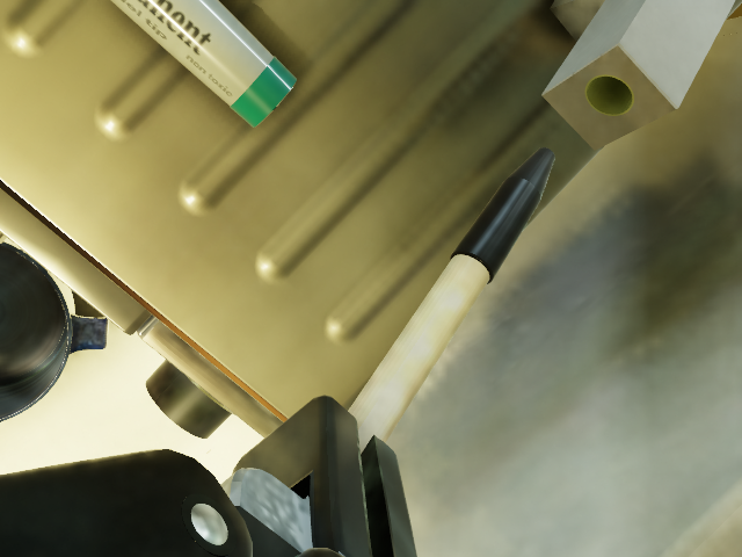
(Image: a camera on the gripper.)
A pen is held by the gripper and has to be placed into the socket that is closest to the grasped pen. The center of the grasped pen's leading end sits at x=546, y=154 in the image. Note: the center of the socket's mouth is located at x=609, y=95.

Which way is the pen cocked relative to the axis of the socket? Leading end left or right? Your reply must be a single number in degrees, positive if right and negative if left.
1
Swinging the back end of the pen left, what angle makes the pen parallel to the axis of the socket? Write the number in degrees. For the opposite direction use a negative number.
-1
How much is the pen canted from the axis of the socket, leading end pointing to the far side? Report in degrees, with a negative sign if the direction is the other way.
1
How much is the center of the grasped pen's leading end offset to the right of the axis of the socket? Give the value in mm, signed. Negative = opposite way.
-5
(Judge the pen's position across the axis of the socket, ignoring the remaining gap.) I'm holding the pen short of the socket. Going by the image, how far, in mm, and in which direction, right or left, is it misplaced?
5 mm, left
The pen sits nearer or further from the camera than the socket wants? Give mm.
Further, 7 mm.
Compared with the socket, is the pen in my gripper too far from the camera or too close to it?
It's too far from the camera.
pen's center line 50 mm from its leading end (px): x=427, y=334
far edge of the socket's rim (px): x=599, y=110
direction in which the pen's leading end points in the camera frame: [0.54, -0.72, 0.44]
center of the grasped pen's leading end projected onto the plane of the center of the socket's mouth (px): x=576, y=106
